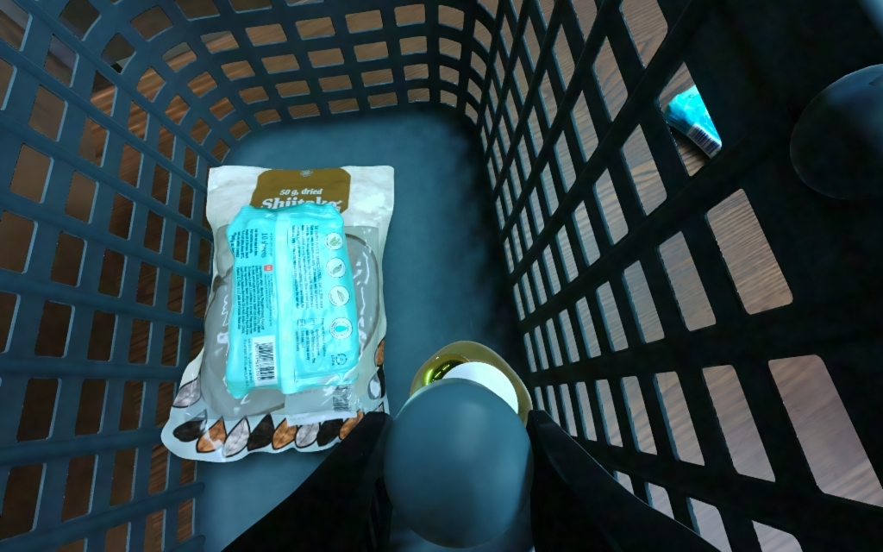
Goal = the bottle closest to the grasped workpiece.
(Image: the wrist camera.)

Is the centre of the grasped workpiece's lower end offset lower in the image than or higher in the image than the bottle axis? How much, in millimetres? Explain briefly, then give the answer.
Leading end at x=455, y=442, bottle at x=475, y=405
Gap along the axis ≈ 19.1 mm
Pushed straight on, it lands at x=455, y=435
Its miss has a component of 30.6 px down in the image
Scale that way ≈ 3.32 px/mm
Offset = 30.6 / 3.32 = 9.2 mm
Answer: Lower, 9.2 mm
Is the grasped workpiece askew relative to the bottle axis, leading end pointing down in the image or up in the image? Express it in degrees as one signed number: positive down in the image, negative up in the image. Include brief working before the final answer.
Leading end at x=455, y=442
20 mm back along its center line: x=458, y=461
If it were straight, that would be at x=454, y=453
The difference has a component of 8.0 px down in the image
At about 5.05 px/mm, that's 8.0 / 5.05 = 1.6 mm
Its back end leans asin(1.6 / 20) = 5° that way, so its leading end points up in the image
Answer: -5
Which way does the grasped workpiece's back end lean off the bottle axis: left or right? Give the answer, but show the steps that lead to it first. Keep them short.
Leading end at x=455, y=442
20 mm back along its center line: x=458, y=461
If it were straight, that would be at x=454, y=453
The difference has a component of 3.6 px right
At about 4.58 px/mm, that's 3.6 / 4.58 = 0.8 mm
Its back end leans asin(0.8 / 20) = 2° that way, so its leading end points left
Answer: Right
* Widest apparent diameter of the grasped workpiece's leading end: 136 px
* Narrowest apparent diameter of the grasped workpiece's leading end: 125 px
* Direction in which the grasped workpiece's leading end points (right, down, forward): [0.00, 0.23, 0.97]
